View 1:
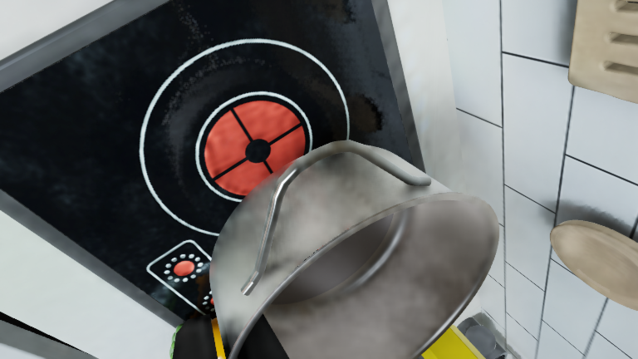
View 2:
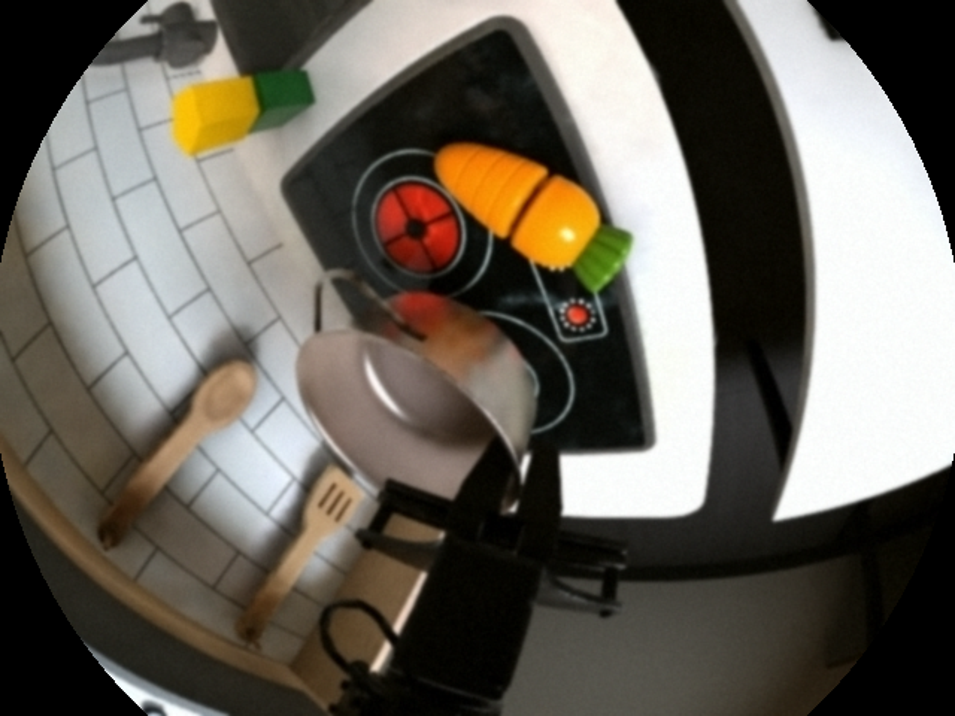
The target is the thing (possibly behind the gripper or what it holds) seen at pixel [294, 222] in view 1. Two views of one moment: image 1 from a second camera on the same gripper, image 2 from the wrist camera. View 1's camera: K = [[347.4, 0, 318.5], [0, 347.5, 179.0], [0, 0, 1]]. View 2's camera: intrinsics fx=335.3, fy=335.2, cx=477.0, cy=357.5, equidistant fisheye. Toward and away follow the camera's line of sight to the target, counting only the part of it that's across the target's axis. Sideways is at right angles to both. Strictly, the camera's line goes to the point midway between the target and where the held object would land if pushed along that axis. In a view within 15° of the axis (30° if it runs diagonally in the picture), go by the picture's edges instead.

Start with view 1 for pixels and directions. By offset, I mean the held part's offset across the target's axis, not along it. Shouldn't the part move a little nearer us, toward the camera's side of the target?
No

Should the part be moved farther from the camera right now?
Yes

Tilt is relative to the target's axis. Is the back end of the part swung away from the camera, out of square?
Yes

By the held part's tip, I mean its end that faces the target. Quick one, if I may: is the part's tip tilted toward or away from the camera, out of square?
Toward
